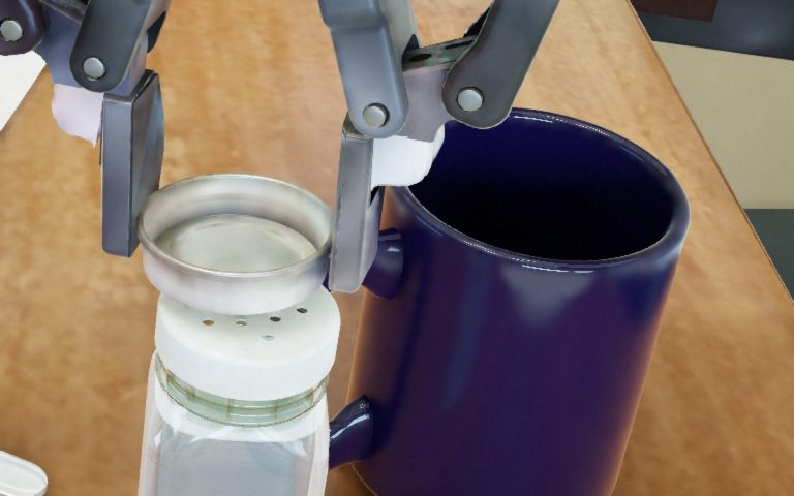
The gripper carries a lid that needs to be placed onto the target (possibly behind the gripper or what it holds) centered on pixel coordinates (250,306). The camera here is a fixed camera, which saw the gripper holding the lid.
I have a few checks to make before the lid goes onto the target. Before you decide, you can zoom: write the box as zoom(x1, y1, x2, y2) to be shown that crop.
zoom(50, 140, 390, 480)
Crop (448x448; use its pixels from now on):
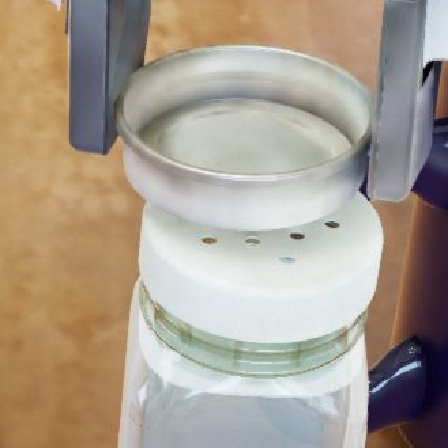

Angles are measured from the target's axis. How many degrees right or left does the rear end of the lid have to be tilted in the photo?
3° right.

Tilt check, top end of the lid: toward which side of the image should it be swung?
Right

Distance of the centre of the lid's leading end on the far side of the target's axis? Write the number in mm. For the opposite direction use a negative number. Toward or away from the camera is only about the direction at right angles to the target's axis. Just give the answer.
+6.1

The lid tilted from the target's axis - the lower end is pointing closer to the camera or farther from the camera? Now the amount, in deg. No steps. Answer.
Closer, 2 degrees
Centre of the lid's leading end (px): (244, 165)
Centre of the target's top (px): (264, 219)
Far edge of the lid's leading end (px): (253, 103)
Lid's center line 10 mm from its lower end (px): (247, 114)
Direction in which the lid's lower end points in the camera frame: [-0.08, 0.85, 0.52]
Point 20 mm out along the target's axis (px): (276, 120)
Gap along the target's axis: 6.3 mm
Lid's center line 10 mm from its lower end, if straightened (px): (250, 115)
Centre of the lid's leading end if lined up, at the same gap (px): (268, 188)
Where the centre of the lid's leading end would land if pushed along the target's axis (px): (241, 195)
